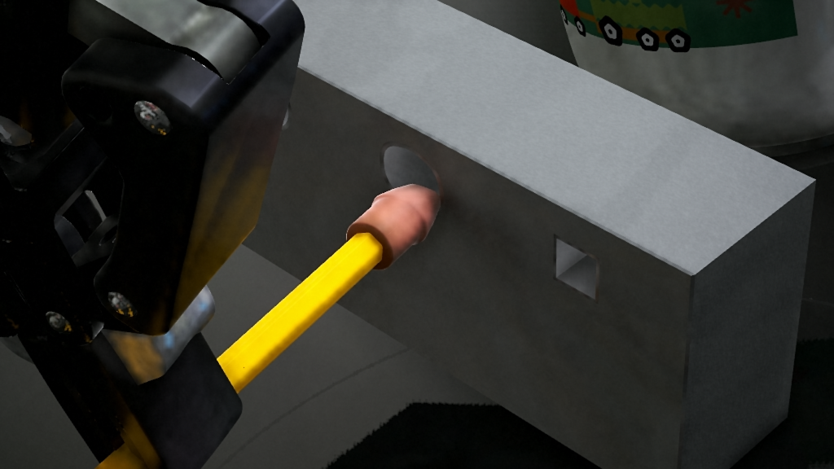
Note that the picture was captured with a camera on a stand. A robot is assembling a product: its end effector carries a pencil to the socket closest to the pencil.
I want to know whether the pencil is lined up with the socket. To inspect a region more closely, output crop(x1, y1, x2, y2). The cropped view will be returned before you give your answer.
crop(140, 0, 530, 390)
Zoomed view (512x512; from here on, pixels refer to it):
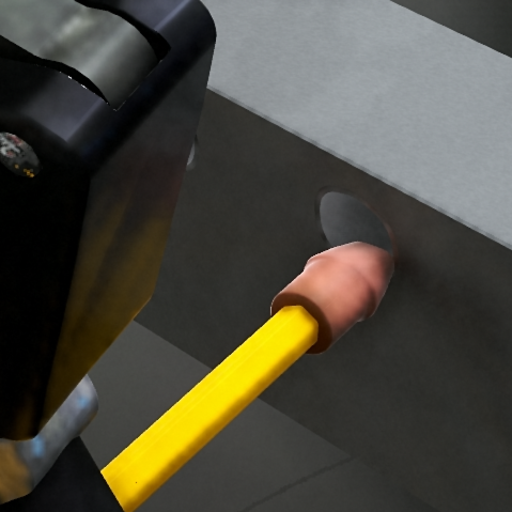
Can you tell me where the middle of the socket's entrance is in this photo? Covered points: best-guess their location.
[356, 233]
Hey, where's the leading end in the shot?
[375, 255]
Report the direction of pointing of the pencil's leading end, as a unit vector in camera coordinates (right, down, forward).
[0.53, -0.50, 0.69]
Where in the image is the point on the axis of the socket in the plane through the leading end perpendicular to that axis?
[345, 240]
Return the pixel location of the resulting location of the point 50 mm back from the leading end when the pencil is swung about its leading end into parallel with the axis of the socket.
[147, 406]
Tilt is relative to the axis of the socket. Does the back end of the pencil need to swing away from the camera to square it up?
Yes
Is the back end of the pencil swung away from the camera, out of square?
No
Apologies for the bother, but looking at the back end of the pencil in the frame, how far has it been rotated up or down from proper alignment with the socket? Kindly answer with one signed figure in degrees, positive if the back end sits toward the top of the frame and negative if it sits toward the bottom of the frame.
-6°
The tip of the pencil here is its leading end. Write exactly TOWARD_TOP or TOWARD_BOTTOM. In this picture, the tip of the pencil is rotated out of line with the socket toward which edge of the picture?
TOWARD_TOP
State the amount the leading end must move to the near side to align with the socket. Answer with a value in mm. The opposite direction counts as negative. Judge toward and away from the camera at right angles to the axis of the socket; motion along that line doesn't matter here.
-4.9
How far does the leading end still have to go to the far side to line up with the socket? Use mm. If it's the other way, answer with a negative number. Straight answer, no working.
4.9
